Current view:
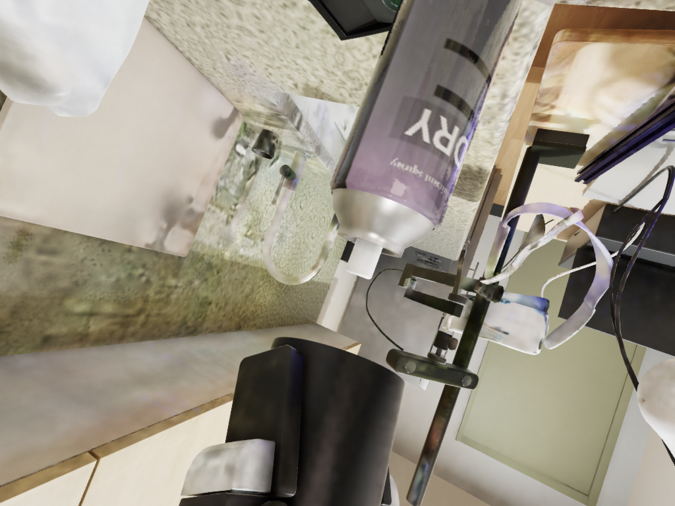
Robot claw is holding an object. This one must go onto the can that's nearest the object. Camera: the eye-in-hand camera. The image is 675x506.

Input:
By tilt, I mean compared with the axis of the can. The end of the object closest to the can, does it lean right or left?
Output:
It leans left.
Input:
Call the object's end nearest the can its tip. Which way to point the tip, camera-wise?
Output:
Toward the camera.
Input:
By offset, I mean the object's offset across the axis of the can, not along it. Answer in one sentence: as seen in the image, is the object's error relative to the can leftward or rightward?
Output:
Its error is rightward.
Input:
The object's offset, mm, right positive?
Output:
4.9 mm
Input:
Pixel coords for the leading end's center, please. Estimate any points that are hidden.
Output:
(337, 363)
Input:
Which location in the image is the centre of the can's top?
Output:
(357, 275)
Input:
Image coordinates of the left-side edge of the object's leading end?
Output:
(274, 341)
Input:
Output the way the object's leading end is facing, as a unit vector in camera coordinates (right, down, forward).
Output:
[0.30, -0.83, 0.46]
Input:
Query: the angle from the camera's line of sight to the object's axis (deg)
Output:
80°
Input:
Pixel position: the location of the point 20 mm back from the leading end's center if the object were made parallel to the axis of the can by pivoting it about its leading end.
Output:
(318, 413)
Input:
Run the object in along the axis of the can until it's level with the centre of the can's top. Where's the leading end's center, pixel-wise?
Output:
(369, 279)
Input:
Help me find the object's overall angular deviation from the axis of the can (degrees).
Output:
24°
